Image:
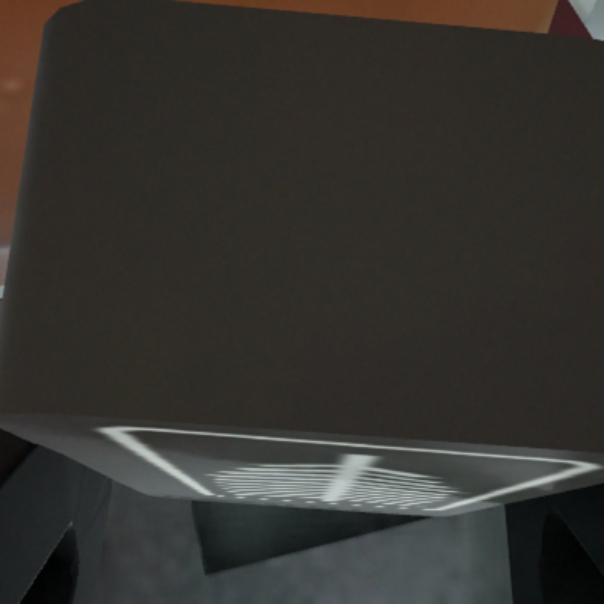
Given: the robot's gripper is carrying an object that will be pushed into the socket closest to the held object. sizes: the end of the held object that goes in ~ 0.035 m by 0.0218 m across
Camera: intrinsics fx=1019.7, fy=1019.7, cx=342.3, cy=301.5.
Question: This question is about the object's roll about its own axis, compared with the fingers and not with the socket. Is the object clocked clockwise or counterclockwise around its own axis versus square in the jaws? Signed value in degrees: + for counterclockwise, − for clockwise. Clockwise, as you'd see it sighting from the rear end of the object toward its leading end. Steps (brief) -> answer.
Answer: Across its leading end, its midline runs from x=180, y=407 to x=430, y=425
Square in the fingers, that would run from x=180, y=410 to x=430, y=422
So it's rolled about 1° clockwise
Answer: -1

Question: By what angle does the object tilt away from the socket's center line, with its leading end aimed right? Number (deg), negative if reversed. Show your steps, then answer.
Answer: Leading end at x=306, y=416
50 mm back along its center line: x=315, y=326
If it were straight, that would be at x=338, y=249
The difference has a component of 22.7 px left
At about 13.28 px/mm, that's 22.7 / 13.28 = 1.7 mm
Its rear end leans asin(1.7 / 50) = 2° that way, so its leading end points right
Answer: +2

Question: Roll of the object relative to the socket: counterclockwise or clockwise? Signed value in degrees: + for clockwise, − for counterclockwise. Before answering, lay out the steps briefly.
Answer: Across its leading end, its midline runs from x=180, y=407 to x=430, y=425
Matched to the socket, that would run from x=182, y=447 to x=426, y=386
So it's rolled about 18° clockwise
Answer: +18

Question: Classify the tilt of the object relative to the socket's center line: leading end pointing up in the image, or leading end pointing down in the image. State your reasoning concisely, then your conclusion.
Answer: Leading end at x=306, y=416
50 mm back along its center line: x=315, y=326
If it were straight, that would be at x=338, y=249
The difference has a component of 75.8 px down in the image
At about 12.35 px/mm, that's 75.8 / 12.35 = 6.1 mm
Its rear end leans asin(6.1 / 50) = 7° that way, so its leading end points up in the image
Answer: Up

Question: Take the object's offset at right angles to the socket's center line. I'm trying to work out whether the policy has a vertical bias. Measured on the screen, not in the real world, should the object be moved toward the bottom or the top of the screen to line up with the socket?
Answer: Bottom

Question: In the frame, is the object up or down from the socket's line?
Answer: It's up from the line in the frame.

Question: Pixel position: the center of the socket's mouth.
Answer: x=338, y=430

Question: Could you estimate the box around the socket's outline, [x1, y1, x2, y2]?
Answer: [161, 302, 519, 575]

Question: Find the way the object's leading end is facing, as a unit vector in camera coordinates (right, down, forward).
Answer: [-0.05, 0.24, 0.97]

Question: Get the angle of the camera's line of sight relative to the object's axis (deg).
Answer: 8°

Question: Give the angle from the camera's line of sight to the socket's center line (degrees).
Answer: 15°

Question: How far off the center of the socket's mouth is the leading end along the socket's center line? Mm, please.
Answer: Hard to tell from nearly end-on: about 0 to 6 mm. A look from the side would help.

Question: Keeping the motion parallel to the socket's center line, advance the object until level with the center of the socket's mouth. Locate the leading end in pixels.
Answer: x=305, y=422

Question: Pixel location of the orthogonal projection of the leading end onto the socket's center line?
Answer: x=340, y=425
